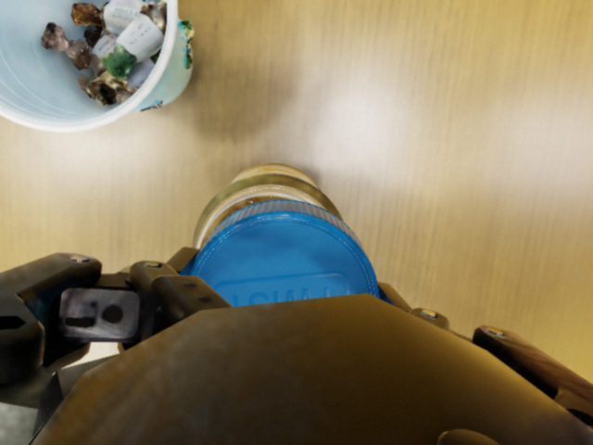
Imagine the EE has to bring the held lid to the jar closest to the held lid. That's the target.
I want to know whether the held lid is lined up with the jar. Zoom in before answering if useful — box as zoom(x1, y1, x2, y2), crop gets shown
zoom(140, 100, 450, 410)
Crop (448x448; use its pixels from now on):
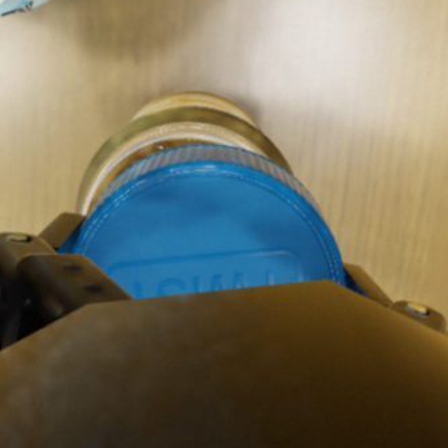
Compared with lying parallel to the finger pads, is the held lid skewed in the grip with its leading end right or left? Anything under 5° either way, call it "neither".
neither
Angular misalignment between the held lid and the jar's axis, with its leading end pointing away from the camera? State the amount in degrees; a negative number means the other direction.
-3.0
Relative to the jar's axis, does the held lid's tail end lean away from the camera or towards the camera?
Away
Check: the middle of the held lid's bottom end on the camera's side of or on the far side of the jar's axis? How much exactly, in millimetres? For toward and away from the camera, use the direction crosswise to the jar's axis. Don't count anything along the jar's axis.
Far side, 5.7 mm
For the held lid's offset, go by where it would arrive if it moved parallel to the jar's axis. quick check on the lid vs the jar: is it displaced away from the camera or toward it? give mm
away from the camera, 5.7 mm
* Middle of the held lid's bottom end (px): (206, 270)
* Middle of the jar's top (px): (187, 240)
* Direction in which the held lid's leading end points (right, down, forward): [-0.02, -0.24, 0.97]
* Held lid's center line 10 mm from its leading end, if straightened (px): (206, 282)
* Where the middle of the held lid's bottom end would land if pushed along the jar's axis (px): (206, 259)
